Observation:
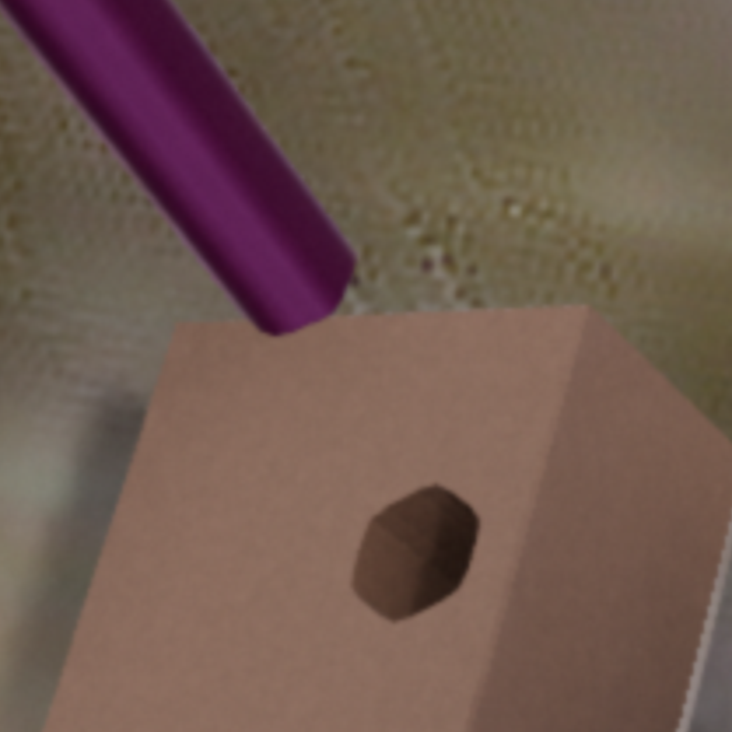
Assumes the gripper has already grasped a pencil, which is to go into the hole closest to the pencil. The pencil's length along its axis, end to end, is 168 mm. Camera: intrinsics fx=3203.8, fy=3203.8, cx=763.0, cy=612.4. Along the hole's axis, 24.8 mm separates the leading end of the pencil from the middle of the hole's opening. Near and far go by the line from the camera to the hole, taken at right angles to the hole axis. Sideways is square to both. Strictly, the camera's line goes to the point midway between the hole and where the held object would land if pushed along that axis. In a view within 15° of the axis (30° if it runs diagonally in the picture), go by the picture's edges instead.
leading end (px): (300, 285)
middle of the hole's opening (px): (414, 552)
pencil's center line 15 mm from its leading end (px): (181, 130)
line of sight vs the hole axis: 44°
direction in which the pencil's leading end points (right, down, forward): [0.34, 0.52, 0.78]
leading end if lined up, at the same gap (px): (193, 379)
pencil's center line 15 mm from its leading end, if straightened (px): (150, 156)
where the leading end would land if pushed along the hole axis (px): (512, 468)
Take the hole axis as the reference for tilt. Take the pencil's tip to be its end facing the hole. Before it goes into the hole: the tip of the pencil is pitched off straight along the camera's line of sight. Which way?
Away from the lens
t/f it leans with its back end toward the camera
true
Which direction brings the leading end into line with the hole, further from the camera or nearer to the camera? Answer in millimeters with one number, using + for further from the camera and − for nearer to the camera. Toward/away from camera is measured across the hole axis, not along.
+2.0
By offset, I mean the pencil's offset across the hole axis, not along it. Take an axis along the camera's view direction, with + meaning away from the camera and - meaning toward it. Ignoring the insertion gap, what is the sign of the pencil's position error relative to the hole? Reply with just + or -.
-
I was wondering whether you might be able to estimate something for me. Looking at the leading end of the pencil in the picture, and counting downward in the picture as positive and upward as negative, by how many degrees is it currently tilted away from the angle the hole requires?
+9°
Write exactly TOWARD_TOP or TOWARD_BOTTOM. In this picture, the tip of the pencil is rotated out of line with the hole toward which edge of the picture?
TOWARD_BOTTOM
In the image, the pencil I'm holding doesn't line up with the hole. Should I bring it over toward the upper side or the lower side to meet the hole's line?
lower
